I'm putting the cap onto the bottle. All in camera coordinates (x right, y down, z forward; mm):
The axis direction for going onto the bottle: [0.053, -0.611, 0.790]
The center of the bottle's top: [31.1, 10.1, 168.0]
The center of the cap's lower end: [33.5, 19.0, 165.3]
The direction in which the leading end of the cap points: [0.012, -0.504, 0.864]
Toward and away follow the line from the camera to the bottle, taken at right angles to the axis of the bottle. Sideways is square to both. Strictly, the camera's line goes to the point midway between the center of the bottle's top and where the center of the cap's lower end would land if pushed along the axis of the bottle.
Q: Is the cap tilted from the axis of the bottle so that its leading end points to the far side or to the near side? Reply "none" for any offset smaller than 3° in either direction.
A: Far side

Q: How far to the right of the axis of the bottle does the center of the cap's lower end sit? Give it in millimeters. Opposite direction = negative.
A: 2

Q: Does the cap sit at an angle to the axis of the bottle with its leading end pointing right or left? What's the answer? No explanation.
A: Left

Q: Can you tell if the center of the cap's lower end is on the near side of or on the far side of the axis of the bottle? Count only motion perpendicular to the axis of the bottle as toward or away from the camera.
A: Far side
